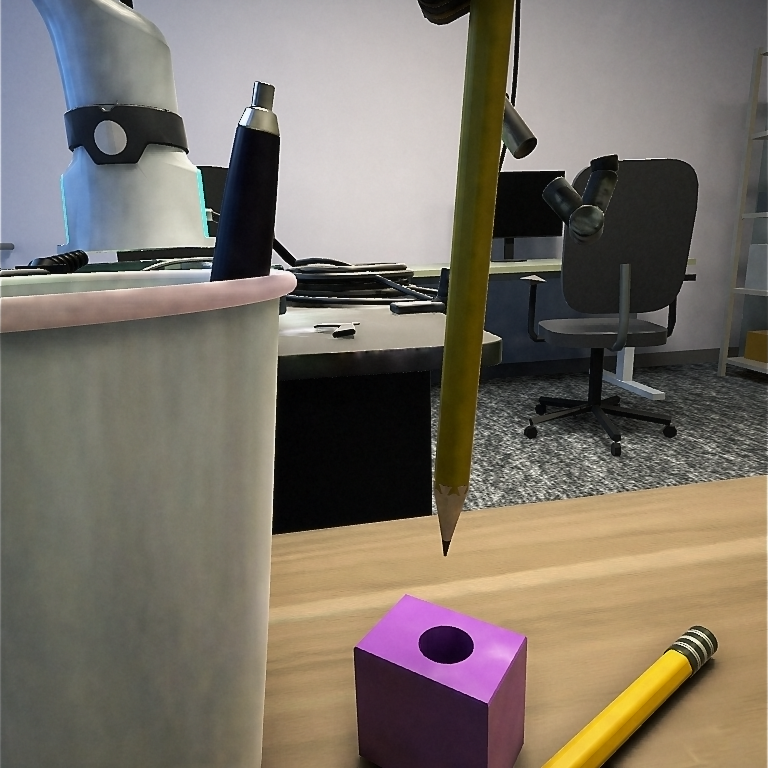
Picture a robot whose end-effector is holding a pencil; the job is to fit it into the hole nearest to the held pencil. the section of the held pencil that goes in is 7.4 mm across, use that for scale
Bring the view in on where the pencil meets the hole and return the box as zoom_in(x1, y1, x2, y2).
zoom_in(270, 400, 610, 740)
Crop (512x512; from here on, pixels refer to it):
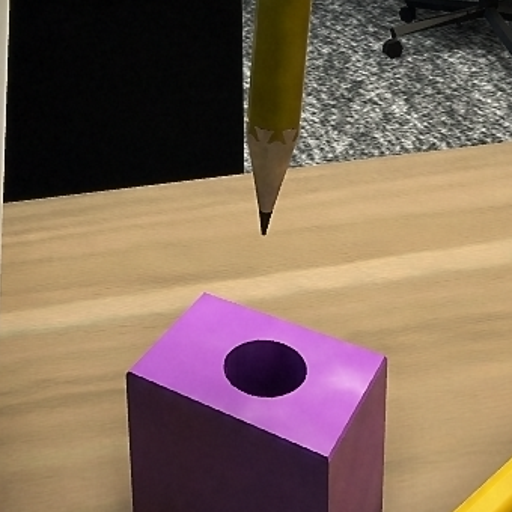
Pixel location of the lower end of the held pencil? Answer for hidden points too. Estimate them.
(263, 234)
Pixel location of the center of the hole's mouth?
(264, 367)
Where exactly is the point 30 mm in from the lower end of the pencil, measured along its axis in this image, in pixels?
(280, 32)
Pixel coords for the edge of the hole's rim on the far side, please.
(264, 339)
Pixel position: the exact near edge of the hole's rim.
(265, 397)
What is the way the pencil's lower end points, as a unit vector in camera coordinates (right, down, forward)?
[-0.05, 0.97, 0.25]
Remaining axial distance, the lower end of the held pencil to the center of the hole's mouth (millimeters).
20 mm
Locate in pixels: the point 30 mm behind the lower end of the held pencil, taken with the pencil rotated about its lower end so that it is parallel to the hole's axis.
(262, 32)
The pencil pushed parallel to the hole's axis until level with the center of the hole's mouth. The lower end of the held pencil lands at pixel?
(264, 354)
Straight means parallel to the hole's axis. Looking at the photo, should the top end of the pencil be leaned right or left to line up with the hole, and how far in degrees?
Left, 5°
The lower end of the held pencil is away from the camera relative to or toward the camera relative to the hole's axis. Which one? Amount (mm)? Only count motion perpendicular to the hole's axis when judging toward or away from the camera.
away, 3 mm
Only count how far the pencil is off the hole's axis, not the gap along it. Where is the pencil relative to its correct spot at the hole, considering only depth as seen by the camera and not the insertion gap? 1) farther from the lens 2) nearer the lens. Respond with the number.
1
